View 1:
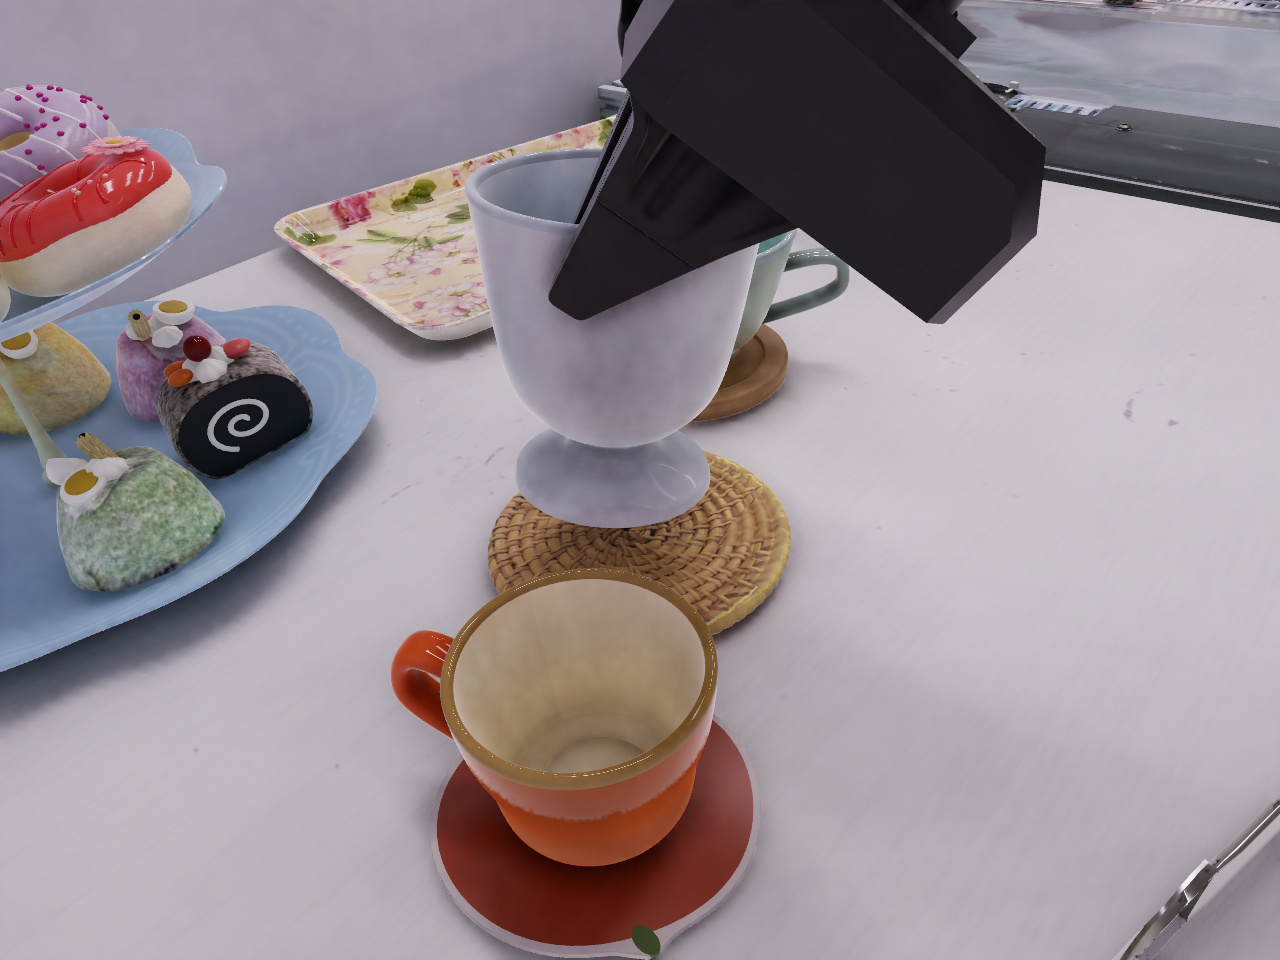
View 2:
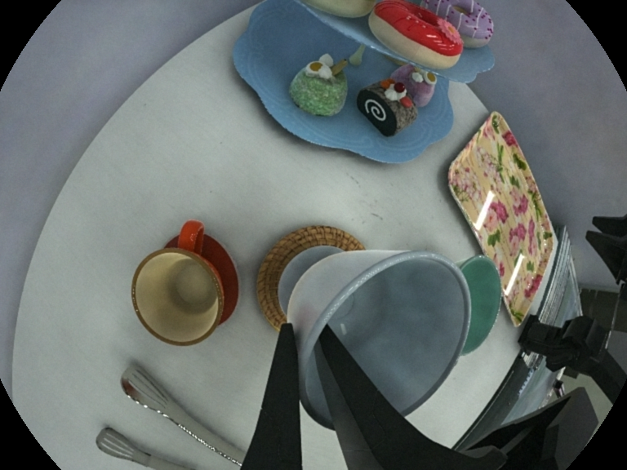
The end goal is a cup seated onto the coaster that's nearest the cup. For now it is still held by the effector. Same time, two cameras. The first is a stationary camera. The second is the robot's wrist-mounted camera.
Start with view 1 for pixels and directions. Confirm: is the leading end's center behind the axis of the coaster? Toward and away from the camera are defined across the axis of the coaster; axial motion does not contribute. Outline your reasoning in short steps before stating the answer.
View 1: leading end at [612, 471], coaster at [638, 528]
View 2: leading end at [322, 290], coaster at [321, 288]
Let g be the gap along the axis, d the offset away from view 1's camera, and s the offset to the right in view 1
s ≈ -6.8 mm
In view 1 it looks 19.9 mm out along the axis: 0.76 g + 0.65 d + 0.01 s = 19.9
In view 2 it looks 0.0 mm across the axis (down is positive): -0.74 d + 0.68 s = 0.0
Solving: g = 31.6 mm, d = -6.2 mm
=> No
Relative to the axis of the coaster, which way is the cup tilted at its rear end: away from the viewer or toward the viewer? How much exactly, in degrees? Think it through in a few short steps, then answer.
If it were straight, the cup would be seen about 53° from end-on
It's seen about 58° from end-on
Its rear end leans 58 - 53 = 5° away from the viewer, so its leading end points toward the viewer
=> Away, 5°
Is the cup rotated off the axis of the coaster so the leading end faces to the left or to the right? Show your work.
Leading end at [612, 471]
50 mm back along its center line: [615, 333]
If it were straight, that would be at [598, 339]
The difference has a component of 17.9 px to the right
At about 3.28 px/mm, that's 17.9 / 3.28 = 5.5 mm
Its rear end leans asin(5.5 / 50) = 6° that way, so its leading end points to the left
=> Left
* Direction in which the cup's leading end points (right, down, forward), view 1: [-0.03, 0.84, 0.54]
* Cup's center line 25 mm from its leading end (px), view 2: [336, 301]
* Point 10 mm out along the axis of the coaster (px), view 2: [324, 291]
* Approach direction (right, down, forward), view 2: [-0.22, 0.02, 0.98]
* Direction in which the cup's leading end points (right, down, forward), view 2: [-0.31, -0.08, 0.95]
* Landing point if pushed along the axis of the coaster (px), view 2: [313, 282]
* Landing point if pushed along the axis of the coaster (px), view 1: [620, 541]
